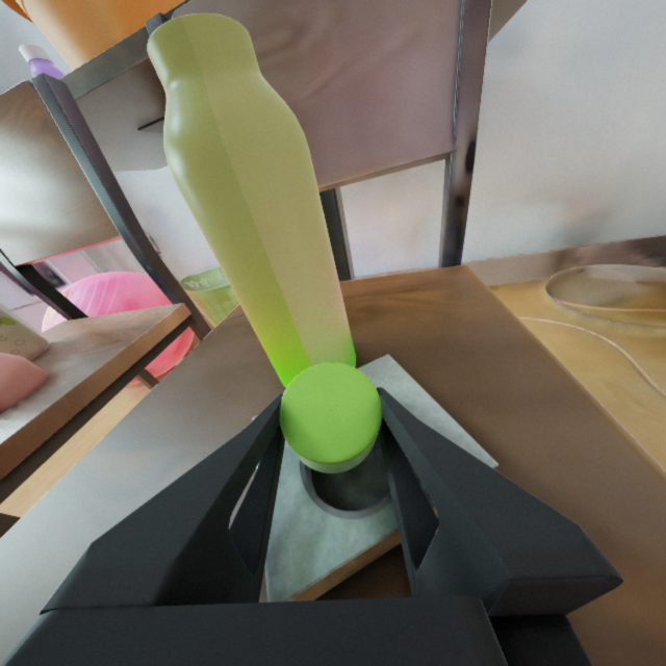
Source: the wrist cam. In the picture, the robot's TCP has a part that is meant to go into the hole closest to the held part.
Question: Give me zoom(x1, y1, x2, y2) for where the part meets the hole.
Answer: zoom(230, 340, 480, 590)
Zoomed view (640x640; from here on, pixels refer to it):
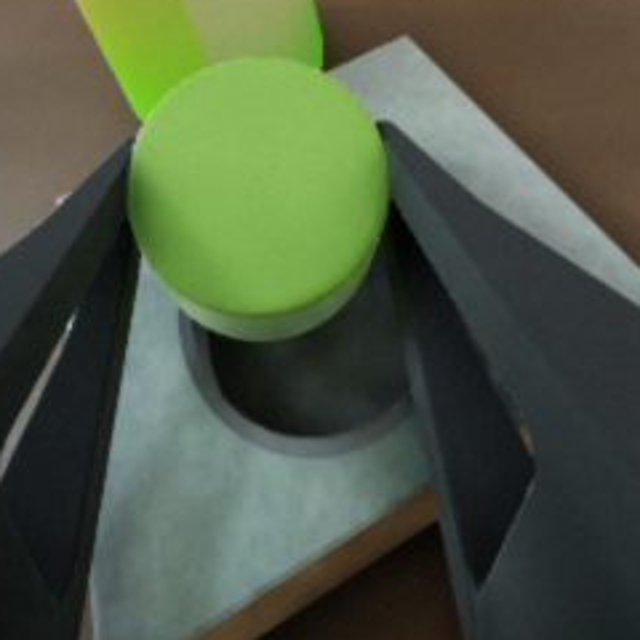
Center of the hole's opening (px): (307, 282)
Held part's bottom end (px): (261, 207)
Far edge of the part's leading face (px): (228, 112)
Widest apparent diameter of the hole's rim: 264 px
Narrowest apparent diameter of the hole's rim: 243 px
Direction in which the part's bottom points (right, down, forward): [0.04, 0.67, 0.74]
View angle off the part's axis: 19.9 degrees
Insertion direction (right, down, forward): [0.21, 0.78, 0.59]
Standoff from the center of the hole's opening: 9.2 mm
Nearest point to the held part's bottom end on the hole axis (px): (299, 261)
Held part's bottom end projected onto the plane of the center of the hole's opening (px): (270, 229)
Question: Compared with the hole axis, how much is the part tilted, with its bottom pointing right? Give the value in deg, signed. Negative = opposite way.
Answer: -5.9
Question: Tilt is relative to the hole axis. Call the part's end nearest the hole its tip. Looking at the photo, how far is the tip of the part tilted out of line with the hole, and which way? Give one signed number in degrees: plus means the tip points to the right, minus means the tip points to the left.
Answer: -5.9°
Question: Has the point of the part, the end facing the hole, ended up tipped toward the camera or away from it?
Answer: Away from it
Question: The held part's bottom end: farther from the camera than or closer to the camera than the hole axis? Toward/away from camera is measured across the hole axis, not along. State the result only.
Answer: Farther
